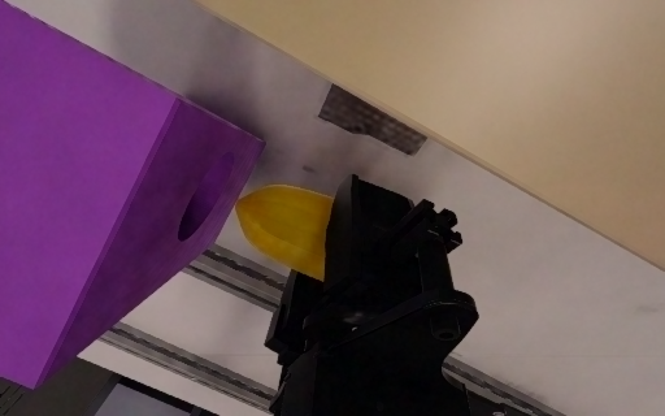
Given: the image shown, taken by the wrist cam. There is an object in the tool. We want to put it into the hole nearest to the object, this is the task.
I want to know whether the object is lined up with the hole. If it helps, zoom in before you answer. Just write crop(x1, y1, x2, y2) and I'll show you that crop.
crop(110, 60, 360, 310)
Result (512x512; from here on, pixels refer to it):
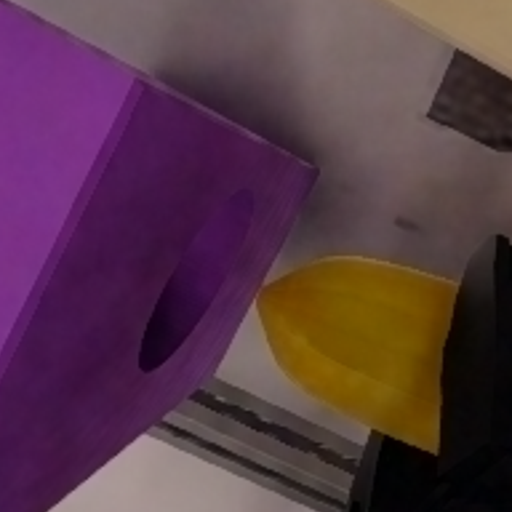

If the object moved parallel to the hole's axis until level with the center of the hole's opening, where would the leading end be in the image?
(210, 271)

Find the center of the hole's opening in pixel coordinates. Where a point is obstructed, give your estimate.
(201, 279)

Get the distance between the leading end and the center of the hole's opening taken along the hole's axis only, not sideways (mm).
8.7 mm

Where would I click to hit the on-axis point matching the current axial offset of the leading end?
(249, 304)

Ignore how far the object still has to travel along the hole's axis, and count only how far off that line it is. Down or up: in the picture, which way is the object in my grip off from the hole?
up

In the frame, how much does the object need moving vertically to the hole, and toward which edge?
2.0 mm, toward the bottom edge

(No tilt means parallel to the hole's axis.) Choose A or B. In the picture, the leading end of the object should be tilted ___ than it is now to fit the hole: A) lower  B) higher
B

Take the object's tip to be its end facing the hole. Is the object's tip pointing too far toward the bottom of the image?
Yes

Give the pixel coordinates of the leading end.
(257, 295)

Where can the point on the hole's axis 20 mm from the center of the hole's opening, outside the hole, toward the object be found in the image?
(309, 335)

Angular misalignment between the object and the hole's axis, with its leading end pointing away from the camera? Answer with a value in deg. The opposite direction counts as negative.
-10.3

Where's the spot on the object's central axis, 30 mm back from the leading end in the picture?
(412, 353)
